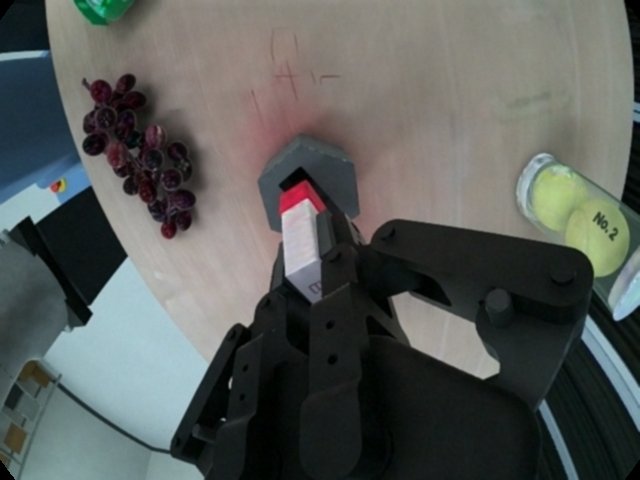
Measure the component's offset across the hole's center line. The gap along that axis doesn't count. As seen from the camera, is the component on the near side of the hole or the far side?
far
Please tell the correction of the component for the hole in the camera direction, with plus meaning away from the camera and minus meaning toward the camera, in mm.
-3.0 mm
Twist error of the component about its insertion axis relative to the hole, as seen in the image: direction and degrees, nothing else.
clockwise 8°
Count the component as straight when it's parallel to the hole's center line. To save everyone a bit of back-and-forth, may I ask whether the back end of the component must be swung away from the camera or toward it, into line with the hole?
Toward
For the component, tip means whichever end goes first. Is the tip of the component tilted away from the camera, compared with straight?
No
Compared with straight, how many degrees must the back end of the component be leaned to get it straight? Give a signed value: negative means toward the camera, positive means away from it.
-3°
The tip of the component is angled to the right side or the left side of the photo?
It is angled to the left side.
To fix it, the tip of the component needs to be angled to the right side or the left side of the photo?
It needs to be angled to the right side.
